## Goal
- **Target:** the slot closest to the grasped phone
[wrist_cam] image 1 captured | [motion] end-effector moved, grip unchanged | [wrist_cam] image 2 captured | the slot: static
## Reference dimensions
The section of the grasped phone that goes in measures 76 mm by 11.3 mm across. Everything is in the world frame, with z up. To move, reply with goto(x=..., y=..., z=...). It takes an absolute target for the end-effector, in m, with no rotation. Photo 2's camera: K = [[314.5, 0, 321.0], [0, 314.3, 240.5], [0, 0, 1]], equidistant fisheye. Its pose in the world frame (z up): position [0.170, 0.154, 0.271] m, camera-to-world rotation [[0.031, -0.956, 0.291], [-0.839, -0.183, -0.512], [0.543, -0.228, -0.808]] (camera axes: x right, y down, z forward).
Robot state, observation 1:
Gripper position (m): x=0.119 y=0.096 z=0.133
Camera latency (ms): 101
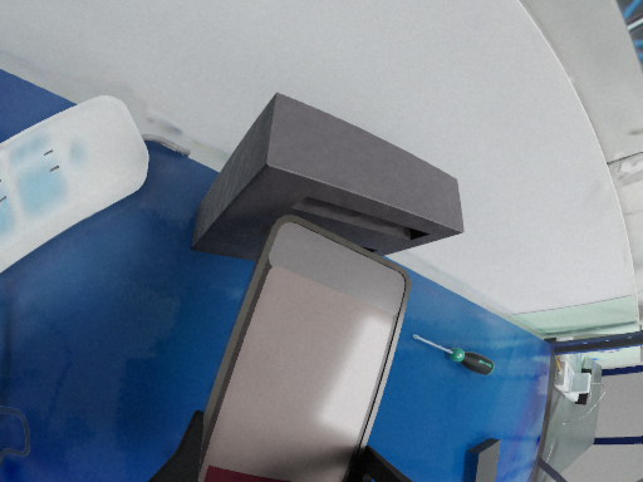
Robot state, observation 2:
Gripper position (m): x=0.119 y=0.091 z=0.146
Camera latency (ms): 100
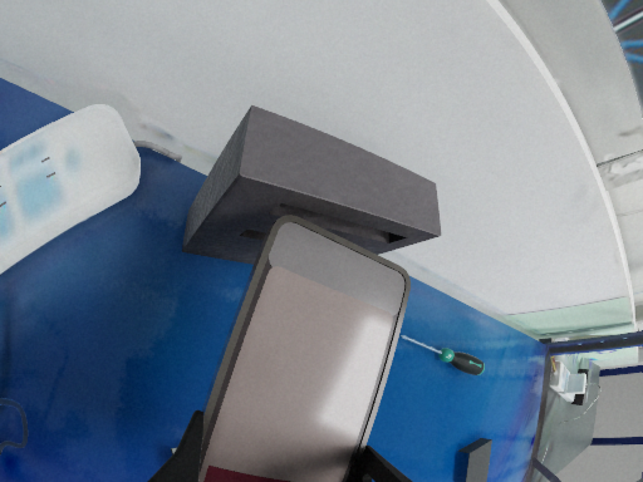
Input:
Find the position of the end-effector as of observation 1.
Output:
x=0.119 y=0.096 z=0.133
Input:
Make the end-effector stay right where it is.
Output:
goto(x=0.119, y=0.091, z=0.146)
